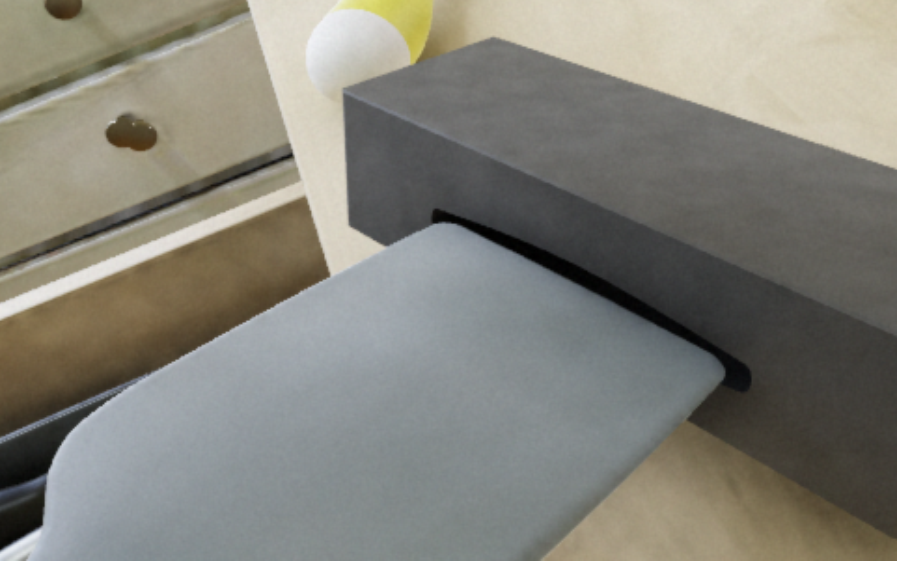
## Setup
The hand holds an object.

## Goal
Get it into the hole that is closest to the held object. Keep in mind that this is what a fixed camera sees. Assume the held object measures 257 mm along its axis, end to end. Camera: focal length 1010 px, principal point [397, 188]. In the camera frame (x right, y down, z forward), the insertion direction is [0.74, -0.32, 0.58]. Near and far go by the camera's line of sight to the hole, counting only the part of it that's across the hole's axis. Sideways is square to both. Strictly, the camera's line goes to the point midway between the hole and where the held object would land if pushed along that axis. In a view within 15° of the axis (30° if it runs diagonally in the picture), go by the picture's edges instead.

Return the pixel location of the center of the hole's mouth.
[570, 288]

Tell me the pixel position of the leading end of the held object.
[573, 282]

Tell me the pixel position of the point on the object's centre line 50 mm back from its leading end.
[308, 473]

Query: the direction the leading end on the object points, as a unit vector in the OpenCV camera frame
[0.74, -0.41, 0.54]

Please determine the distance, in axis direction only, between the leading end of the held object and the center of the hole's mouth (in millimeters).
1.7 mm

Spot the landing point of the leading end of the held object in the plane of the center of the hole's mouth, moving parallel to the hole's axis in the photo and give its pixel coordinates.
[580, 277]

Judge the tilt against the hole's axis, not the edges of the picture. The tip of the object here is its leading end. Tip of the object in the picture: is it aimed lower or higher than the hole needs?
higher

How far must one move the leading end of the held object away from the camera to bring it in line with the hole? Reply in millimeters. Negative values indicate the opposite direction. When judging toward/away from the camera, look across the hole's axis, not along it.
3.1

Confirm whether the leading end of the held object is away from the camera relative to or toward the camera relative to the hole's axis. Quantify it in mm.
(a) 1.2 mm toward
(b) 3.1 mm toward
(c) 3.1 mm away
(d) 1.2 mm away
b

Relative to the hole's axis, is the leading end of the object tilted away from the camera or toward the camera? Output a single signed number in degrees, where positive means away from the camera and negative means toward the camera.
-4.0
